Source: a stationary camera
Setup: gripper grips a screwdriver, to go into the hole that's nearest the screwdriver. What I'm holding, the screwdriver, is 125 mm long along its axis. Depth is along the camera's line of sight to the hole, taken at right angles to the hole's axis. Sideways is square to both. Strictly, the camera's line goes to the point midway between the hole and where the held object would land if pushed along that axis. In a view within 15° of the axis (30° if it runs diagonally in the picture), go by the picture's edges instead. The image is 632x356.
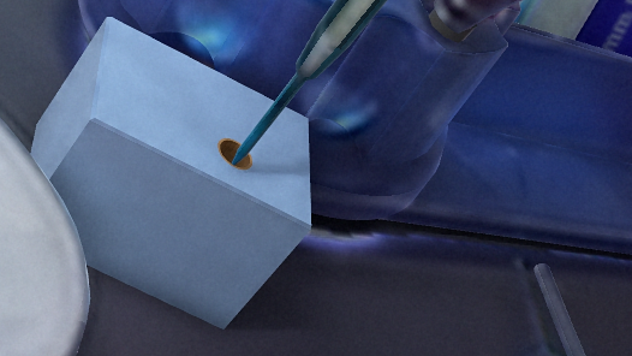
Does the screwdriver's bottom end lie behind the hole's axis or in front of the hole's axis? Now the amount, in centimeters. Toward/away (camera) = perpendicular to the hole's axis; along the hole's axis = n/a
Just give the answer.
In front, 0.4 cm
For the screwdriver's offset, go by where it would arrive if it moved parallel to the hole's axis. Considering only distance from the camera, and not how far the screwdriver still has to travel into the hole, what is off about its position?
It is too close to the camera
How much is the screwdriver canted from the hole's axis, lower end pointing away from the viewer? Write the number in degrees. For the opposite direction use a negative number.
-1
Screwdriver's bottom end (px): [233, 164]
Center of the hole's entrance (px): [235, 153]
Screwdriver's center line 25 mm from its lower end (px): [331, 35]
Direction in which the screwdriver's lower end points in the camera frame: [-0.46, 0.66, 0.59]
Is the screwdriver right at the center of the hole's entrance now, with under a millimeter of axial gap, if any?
Yes
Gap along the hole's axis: 0.1 cm
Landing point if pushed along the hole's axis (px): [231, 167]
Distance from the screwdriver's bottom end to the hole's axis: 0.4 cm
